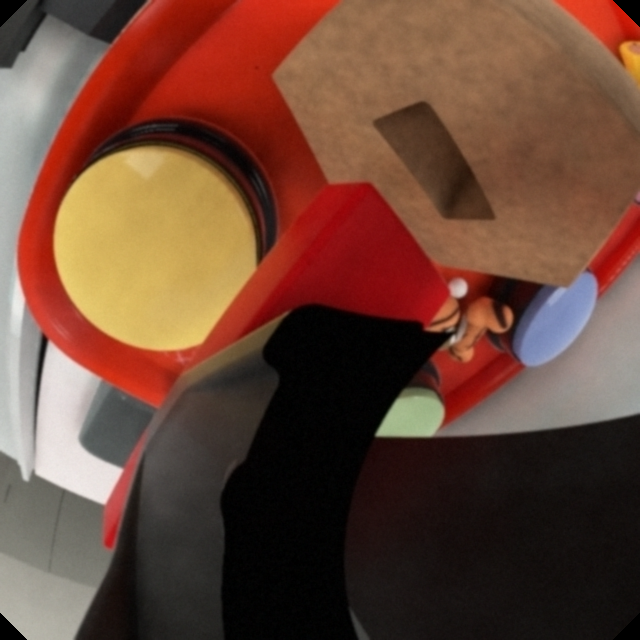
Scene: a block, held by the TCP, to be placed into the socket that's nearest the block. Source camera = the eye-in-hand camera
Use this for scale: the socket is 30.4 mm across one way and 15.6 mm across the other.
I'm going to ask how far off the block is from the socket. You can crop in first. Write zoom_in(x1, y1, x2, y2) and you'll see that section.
zoom_in(200, 80, 550, 430)
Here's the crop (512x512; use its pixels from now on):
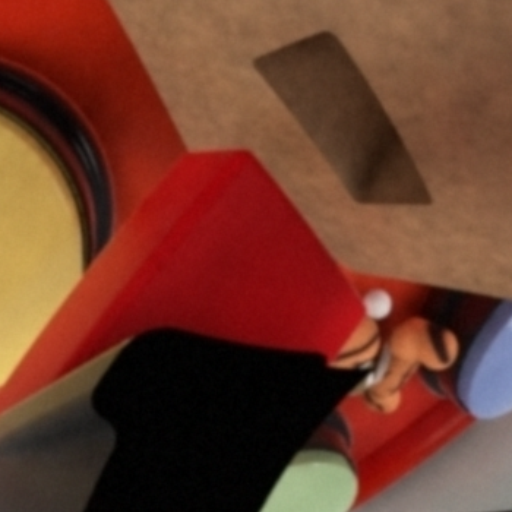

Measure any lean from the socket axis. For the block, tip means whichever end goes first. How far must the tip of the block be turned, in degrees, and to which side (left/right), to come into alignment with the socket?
5.0 degrees, left

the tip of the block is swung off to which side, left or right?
right

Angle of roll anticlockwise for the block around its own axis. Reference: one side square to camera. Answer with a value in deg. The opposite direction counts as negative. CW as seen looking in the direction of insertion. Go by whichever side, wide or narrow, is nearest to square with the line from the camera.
-35.3

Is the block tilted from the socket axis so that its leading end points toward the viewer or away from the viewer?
toward

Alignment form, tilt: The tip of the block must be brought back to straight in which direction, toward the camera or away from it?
The tip must be brought back 6.4° away from the camera.
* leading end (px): (287, 229)
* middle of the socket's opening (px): (348, 130)
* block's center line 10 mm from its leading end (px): (238, 292)
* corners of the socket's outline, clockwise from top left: (248, 61), (331, 27), (435, 205), (355, 204)
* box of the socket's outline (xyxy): [248, 27, 435, 205]
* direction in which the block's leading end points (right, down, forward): [0.62, -0.79, -0.03]
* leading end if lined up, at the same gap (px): (285, 229)
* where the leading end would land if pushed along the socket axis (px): (349, 130)
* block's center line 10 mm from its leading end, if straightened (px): (245, 294)
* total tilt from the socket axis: 8.1°
